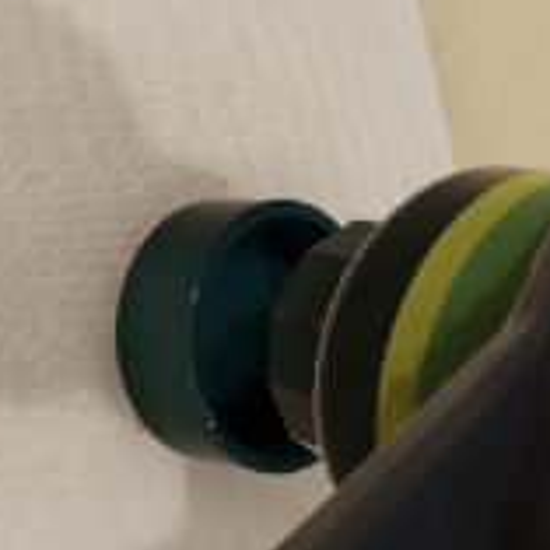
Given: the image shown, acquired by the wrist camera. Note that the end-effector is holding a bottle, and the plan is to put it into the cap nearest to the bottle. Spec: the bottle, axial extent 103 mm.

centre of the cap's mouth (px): [289, 338]
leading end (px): [368, 342]
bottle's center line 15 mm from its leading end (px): [448, 363]
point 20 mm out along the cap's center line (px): [400, 347]
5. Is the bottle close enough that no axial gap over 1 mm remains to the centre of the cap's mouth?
no
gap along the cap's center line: 16 mm
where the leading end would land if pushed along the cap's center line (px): [279, 334]
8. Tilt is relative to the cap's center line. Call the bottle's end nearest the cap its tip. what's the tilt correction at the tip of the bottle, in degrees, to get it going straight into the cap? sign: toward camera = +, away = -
+8°
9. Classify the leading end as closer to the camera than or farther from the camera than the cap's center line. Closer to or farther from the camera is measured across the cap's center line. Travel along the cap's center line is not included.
closer
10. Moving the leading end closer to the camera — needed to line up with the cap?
no
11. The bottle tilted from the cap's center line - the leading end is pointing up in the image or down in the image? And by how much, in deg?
up, 7 degrees
